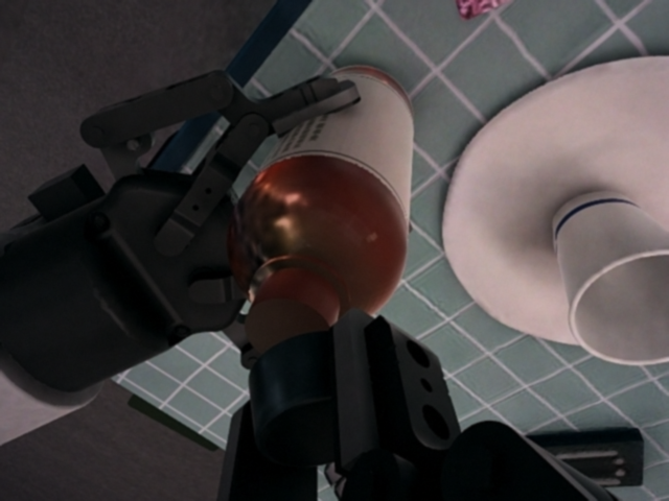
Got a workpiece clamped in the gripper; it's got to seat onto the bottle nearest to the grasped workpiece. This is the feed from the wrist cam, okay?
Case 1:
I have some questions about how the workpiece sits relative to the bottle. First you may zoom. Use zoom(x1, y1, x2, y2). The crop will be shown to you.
zoom(190, 190, 480, 480)
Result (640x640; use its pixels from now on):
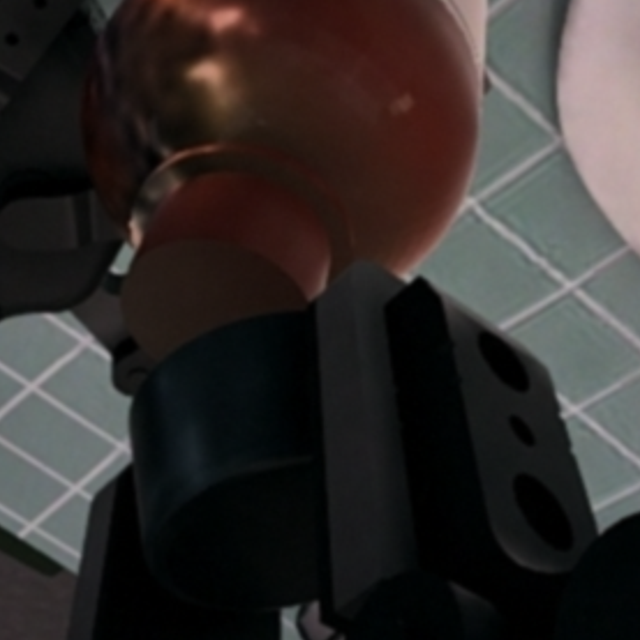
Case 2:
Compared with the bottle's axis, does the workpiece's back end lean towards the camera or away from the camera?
Away
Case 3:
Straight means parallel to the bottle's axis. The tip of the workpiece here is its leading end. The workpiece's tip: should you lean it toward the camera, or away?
away
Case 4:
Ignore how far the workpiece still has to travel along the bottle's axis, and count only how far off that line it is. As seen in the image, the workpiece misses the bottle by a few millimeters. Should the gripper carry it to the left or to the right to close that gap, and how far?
To the left, 8.9 mm
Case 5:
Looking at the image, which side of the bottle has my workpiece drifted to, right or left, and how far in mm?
Right, 8.9 mm
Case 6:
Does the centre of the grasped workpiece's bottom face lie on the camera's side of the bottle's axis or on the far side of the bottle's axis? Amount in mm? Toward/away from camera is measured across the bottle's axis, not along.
7.2 mm to the camera's side
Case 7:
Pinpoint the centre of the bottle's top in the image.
(215, 317)
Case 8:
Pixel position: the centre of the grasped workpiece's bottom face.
(270, 402)
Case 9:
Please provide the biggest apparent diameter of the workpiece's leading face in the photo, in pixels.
284
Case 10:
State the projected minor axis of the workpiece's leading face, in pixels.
164
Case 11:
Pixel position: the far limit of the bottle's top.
(198, 382)
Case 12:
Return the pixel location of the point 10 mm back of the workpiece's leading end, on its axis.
(287, 482)
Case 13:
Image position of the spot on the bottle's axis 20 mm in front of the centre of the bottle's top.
(173, 440)
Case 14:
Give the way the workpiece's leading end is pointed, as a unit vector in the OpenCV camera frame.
[-0.21, -0.64, 0.74]
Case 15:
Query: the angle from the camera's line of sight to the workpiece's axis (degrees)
55.5
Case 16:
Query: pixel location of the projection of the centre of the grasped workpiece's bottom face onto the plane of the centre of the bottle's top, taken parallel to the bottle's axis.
(297, 297)
